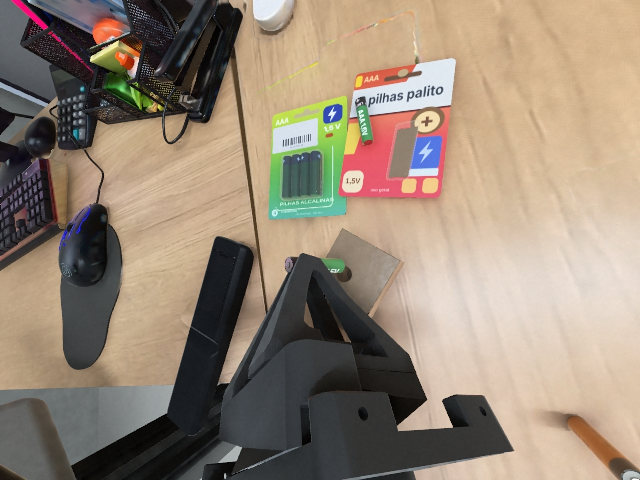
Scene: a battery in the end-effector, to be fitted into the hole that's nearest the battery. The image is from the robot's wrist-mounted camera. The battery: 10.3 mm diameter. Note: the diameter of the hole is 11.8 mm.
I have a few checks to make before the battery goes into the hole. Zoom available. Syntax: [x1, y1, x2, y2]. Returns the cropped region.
[290, 220, 390, 320]
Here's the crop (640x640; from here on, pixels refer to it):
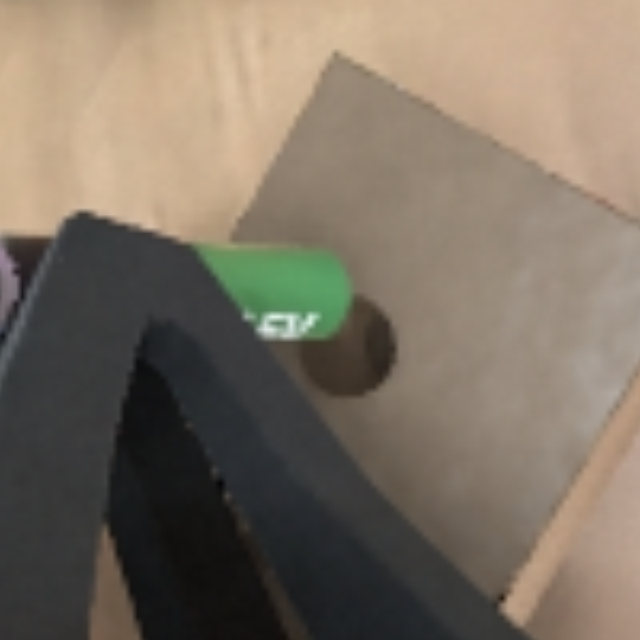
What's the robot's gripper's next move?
Swing the battery's tail end 27.5° closer to the camera, pivoting on its leading end. Move the battery 6 mm down in the image and 2 mm closer to the camera. Then guide it straight in.
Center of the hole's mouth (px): x=346, y=346
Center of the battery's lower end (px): x=320, y=293
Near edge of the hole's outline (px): x=396, y=347
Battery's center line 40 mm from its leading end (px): x=21, y=286
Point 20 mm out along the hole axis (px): x=286, y=347
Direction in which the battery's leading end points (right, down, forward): [0.78, 0.09, 0.62]
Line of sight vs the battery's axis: 46.2°
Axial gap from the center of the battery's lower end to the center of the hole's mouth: 5 mm
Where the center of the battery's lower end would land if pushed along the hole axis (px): x=333, y=294
